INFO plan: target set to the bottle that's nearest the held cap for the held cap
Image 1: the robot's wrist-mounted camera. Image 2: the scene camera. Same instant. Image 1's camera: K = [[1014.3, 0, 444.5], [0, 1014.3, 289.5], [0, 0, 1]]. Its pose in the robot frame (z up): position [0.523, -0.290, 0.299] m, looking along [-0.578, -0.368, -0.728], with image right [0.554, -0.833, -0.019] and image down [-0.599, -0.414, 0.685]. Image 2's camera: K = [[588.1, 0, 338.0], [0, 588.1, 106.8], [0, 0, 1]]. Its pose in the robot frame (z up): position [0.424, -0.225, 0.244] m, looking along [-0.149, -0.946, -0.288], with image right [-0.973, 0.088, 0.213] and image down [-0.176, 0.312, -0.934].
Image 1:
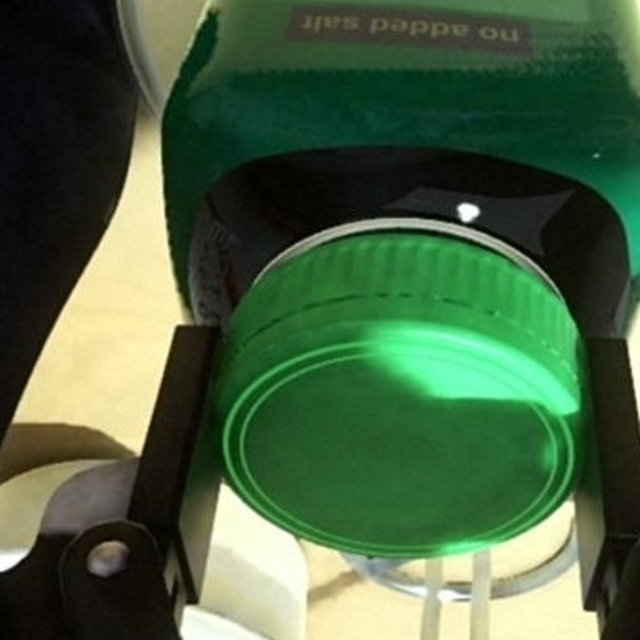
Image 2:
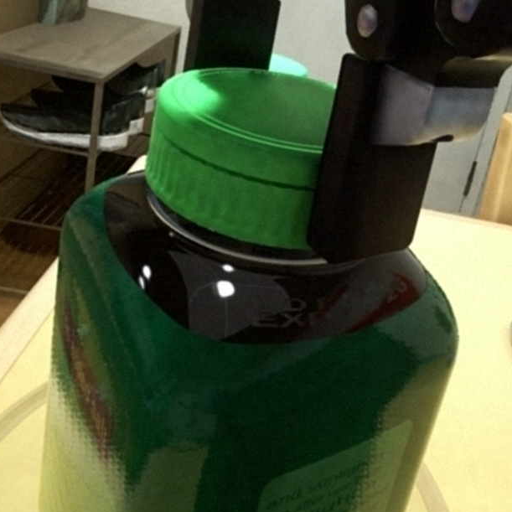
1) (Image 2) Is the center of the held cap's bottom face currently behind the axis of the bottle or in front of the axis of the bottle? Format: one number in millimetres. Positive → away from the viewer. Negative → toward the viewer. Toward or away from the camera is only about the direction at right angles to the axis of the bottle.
1

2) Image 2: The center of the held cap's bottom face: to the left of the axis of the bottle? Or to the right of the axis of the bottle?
Right

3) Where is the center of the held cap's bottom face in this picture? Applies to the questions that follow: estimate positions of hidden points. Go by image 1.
(404, 369)

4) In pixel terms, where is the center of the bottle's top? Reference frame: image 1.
(405, 357)

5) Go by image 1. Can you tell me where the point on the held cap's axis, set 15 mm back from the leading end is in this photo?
(399, 441)

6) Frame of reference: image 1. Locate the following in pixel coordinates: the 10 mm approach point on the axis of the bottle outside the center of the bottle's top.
(402, 404)

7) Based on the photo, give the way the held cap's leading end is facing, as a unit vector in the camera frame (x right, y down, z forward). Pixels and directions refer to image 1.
[0.02, -0.69, 0.73]

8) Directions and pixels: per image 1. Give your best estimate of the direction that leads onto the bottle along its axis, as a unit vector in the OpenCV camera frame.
[0.02, -0.69, 0.73]

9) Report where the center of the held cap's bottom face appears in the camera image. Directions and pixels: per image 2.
(276, 179)

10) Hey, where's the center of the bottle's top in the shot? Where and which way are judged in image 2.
(271, 186)

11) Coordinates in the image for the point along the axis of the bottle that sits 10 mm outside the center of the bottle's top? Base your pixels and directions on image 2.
(279, 147)

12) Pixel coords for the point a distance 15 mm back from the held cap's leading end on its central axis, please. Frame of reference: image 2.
(288, 120)

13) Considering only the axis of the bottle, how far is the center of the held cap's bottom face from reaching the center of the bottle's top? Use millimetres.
2 mm

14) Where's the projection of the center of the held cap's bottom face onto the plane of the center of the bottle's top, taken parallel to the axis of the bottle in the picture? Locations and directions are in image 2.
(275, 186)

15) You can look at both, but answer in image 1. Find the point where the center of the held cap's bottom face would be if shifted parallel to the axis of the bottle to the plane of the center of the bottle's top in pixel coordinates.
(405, 362)
